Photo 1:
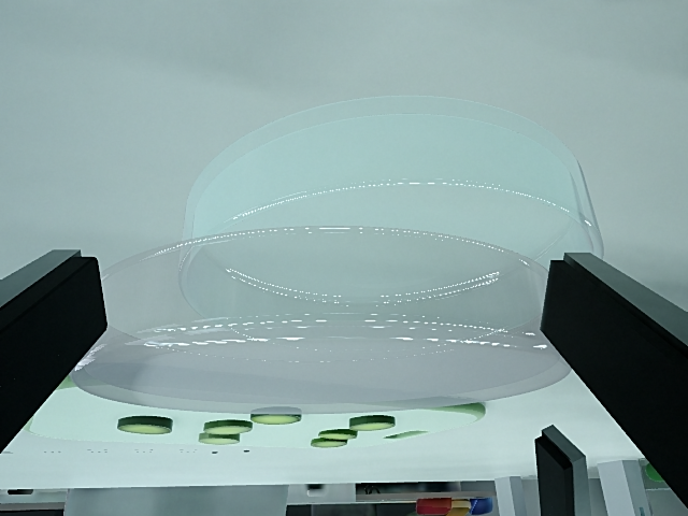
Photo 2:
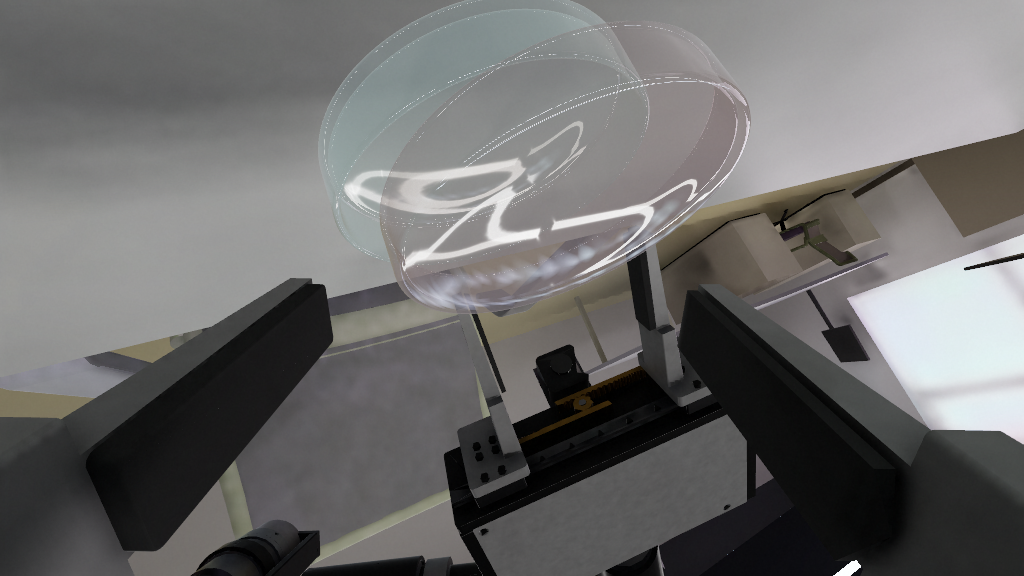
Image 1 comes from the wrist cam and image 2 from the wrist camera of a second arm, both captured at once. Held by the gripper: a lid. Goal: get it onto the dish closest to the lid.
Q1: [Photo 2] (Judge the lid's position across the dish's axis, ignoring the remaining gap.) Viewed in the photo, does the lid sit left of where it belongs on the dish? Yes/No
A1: No
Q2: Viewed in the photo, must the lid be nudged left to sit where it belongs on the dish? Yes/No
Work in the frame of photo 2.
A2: Yes
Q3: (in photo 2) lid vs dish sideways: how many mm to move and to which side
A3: 14.8 mm, left
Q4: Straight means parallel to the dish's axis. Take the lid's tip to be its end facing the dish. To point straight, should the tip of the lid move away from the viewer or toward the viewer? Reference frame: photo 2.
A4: toward
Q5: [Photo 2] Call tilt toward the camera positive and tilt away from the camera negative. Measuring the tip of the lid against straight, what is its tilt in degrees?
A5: -4°
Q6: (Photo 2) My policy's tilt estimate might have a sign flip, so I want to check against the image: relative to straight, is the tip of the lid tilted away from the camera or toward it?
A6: The tip is tilted away from the camera.
